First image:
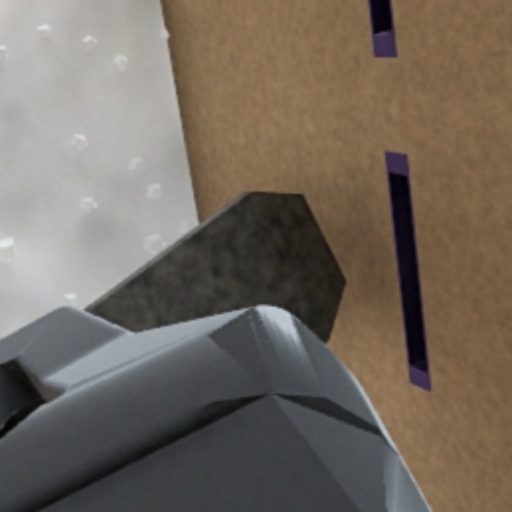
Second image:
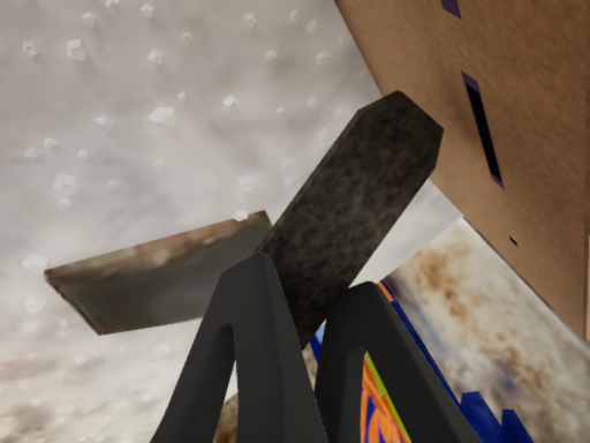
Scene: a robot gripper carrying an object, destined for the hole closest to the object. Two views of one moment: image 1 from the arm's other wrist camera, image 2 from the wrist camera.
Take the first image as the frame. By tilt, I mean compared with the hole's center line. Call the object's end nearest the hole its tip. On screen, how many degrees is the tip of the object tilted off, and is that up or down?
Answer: 18°, up

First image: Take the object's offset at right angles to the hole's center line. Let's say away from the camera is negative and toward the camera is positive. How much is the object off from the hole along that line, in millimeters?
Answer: -9.3 mm

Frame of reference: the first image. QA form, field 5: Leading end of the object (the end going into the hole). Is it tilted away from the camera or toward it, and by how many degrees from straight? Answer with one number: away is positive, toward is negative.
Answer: 3°

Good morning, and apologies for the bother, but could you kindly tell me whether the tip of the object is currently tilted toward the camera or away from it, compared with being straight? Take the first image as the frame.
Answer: Away

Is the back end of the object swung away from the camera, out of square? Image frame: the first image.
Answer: No

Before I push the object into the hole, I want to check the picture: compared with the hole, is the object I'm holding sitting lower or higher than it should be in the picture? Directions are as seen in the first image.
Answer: higher

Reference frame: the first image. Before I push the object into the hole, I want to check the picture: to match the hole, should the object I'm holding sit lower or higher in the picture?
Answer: lower

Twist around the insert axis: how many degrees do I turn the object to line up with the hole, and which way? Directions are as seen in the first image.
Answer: 9°, clockwise
